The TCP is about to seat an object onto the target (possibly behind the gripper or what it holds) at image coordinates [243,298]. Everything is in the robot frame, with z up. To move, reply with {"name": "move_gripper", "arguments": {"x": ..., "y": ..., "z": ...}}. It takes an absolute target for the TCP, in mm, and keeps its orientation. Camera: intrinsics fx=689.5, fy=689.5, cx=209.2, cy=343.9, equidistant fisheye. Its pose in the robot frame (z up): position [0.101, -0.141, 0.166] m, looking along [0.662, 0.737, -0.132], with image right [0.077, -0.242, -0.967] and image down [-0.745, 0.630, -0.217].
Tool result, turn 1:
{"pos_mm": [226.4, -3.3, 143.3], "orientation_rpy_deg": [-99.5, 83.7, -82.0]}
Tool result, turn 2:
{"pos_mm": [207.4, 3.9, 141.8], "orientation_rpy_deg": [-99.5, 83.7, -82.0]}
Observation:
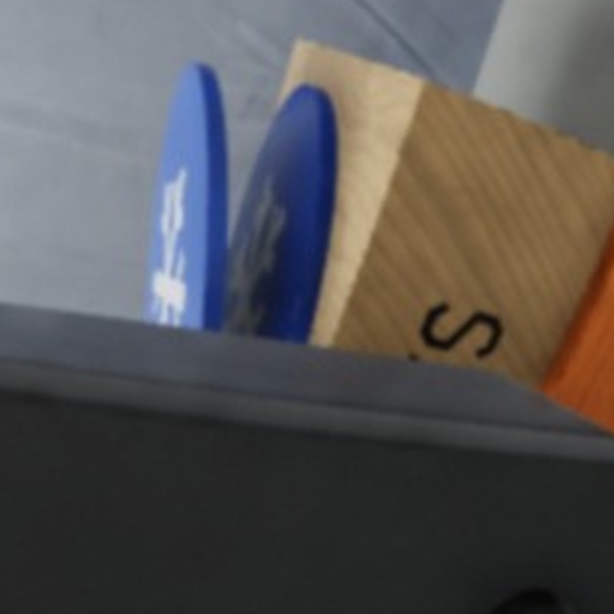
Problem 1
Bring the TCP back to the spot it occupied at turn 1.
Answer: {"name": "move_gripper", "arguments": {"x": 226.4, "y": -3.3, "z": 143.3}}
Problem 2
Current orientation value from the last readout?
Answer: [-99.5, 83.7, -82.0]
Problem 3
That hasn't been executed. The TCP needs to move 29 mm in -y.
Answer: {"name": "move_gripper", "arguments": {"x": 207.4, "y": -25.1, "z": 141.8}}
